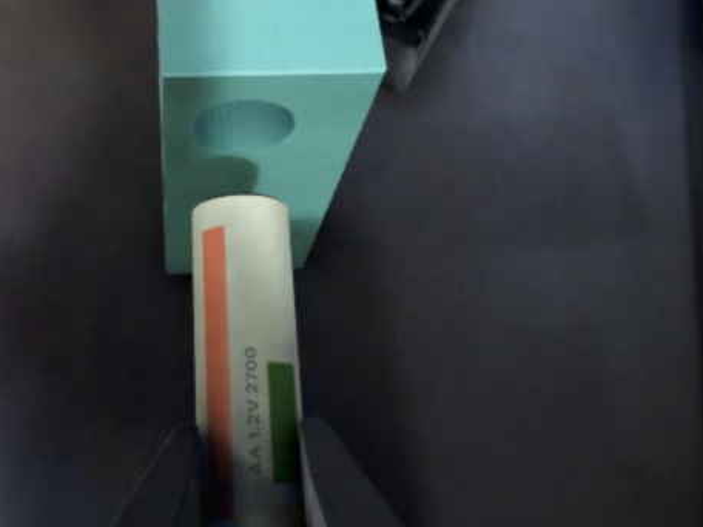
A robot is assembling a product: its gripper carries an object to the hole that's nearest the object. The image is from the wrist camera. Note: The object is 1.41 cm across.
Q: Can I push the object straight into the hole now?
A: No. Tilt the object's back end 3° towards the camera, pivoting on its leading end. Shift the object 1.6 mm right and 9.8 mm away from the camera. Then slide it straight in.

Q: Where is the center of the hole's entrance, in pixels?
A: [243, 127]

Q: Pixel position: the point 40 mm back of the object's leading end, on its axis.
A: [252, 495]

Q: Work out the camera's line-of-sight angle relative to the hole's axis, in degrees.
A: 61°

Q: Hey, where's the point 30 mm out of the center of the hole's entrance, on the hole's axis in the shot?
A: [257, 297]

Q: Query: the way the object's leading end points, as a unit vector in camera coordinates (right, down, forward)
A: [-0.04, -0.93, 0.37]

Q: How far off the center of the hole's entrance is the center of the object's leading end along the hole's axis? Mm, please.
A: 19.0 mm

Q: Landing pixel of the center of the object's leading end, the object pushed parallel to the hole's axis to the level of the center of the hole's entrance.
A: [231, 97]

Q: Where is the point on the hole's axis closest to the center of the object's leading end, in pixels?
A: [252, 231]
